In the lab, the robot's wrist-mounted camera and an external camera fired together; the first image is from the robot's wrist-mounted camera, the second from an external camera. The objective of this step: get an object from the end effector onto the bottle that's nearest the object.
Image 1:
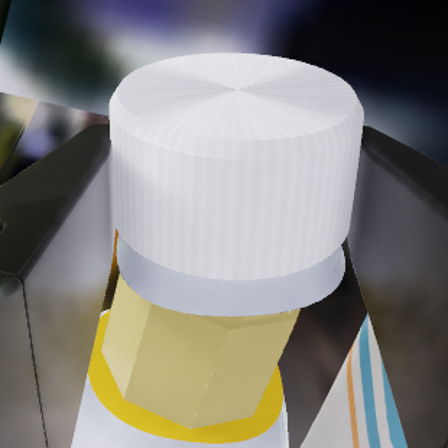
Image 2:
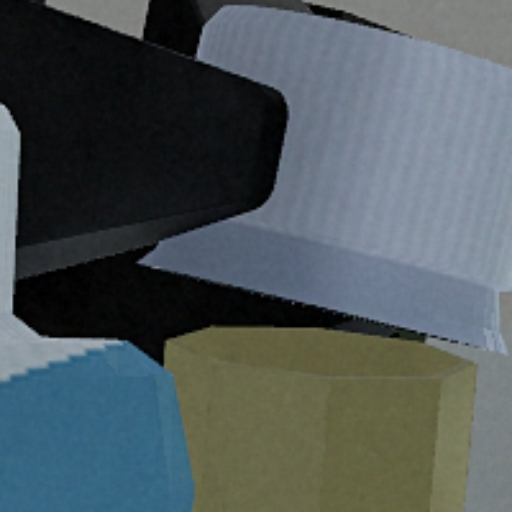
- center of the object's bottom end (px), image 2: (324, 309)
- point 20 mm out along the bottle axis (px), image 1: (255, 159)
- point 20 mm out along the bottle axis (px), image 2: (338, 153)

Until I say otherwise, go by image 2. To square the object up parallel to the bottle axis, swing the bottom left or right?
right

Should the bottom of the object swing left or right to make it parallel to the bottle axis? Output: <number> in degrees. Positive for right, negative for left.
+9
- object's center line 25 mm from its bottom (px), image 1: (237, 98)
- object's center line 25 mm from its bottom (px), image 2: (384, 66)
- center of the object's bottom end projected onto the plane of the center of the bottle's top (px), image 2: (320, 352)
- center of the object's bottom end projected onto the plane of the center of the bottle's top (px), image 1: (222, 266)
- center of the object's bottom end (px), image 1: (230, 244)

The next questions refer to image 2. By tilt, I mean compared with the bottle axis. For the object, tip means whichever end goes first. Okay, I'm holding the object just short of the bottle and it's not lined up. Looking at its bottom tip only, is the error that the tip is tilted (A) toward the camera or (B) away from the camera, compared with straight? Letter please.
A
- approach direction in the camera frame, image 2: [-0.09, 0.98, 0.19]
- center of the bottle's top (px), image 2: (322, 351)
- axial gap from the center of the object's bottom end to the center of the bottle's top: 4.3 mm
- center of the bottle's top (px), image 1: (221, 266)

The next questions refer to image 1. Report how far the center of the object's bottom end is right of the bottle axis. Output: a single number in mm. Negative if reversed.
+0.3
